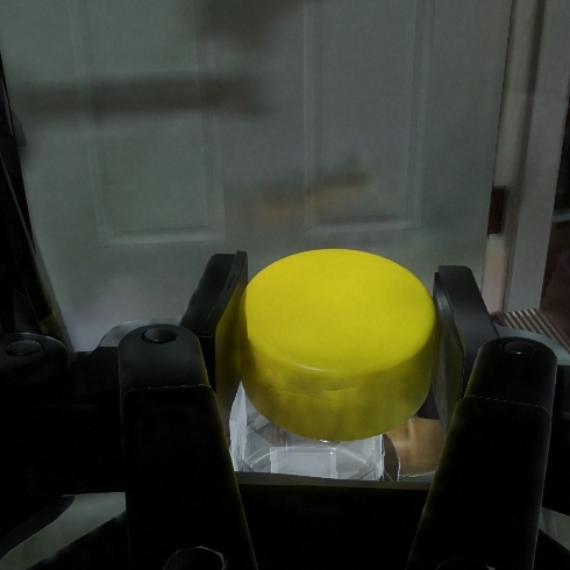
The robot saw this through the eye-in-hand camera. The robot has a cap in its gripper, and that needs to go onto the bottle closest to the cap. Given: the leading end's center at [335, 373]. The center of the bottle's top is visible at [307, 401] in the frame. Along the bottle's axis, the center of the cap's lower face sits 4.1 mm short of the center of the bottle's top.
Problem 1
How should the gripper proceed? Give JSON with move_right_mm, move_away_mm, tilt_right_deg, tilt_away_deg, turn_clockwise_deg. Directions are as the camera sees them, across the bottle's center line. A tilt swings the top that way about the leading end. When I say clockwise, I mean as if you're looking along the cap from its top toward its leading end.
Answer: {"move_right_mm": -5.2, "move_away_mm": -3.2, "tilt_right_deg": -1, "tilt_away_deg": 6, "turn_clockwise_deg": 0}

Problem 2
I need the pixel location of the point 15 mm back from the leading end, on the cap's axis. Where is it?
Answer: [337, 309]

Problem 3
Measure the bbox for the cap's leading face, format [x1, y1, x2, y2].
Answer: [241, 312, 430, 442]

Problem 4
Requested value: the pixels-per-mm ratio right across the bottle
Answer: 5.5

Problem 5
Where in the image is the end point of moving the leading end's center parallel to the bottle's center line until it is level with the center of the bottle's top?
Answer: [335, 390]
